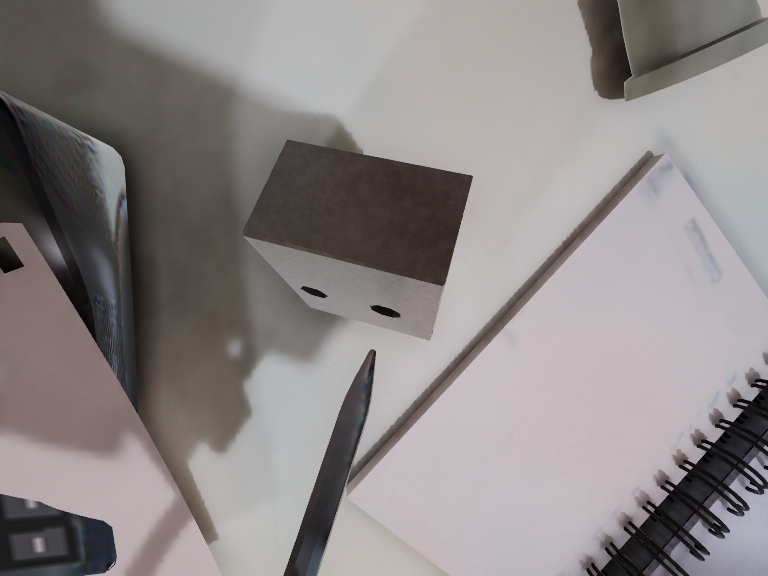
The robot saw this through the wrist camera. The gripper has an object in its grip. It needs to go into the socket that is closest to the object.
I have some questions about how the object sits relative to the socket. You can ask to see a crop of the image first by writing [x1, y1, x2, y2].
[270, 300, 460, 490]
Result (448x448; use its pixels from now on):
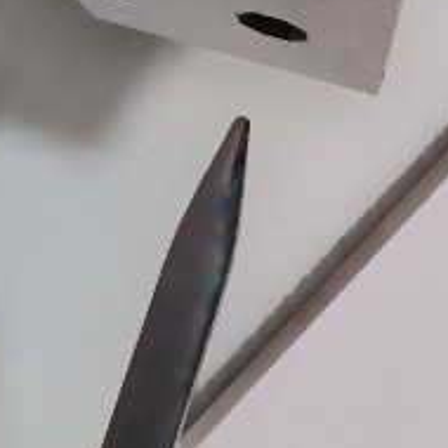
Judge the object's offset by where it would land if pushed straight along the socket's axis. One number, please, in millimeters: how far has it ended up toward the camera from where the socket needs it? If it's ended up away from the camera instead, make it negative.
-4 mm
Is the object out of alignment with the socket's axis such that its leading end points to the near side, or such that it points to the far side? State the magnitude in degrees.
Near side, 2.2 degrees
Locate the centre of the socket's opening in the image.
[272, 27]
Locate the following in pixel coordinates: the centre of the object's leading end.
[244, 116]
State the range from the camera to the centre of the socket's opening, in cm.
9.6 cm
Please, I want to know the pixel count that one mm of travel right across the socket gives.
8.6
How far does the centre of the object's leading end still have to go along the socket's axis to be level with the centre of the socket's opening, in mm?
10 mm
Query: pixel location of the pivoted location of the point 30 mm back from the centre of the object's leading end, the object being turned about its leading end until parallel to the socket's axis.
[159, 389]
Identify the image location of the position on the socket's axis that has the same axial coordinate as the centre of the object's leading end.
[245, 112]
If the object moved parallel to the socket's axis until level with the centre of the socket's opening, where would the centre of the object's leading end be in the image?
[269, 34]
